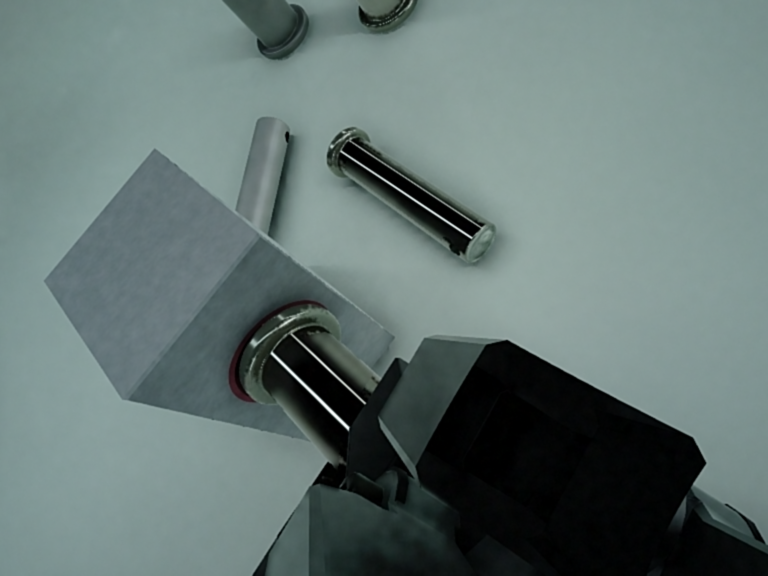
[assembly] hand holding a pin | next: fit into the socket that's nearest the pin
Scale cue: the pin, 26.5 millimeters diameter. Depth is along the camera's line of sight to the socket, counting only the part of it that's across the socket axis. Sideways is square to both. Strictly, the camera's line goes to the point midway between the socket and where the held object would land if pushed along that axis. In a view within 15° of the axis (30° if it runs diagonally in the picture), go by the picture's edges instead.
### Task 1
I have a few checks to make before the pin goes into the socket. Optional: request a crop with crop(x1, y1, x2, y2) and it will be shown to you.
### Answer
crop(180, 250, 390, 460)
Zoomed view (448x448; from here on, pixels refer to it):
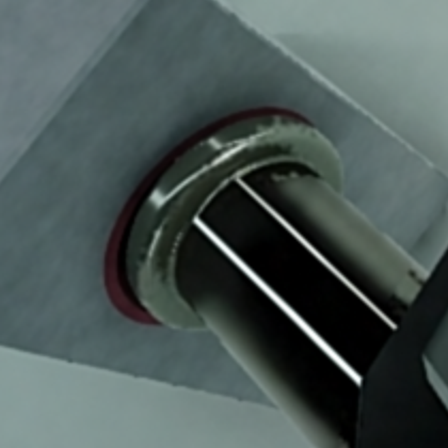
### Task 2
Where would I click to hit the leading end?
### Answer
x=230, y=214
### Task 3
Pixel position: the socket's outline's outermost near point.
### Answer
x=168, y=166
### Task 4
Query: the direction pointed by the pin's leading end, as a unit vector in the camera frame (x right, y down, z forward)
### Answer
[-0.66, -0.49, 0.58]
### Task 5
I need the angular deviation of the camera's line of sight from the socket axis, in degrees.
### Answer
54°
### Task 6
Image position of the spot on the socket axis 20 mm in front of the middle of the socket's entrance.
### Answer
x=330, y=326
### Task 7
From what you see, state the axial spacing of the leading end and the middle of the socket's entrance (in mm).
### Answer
3.3 mm
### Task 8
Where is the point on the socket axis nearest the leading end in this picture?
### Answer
x=238, y=235
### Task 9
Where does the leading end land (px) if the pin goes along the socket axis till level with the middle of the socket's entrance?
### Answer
x=213, y=197
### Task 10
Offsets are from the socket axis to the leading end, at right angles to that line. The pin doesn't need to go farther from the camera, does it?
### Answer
Yes, it does.
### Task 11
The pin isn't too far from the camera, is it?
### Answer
No, it isn't.
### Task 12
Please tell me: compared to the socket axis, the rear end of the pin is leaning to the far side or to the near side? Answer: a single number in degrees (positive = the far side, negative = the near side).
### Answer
-3
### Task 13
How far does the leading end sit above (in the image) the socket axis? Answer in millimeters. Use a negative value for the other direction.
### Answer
1.1
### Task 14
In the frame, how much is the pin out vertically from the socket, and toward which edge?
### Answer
1.1 mm, toward the top edge
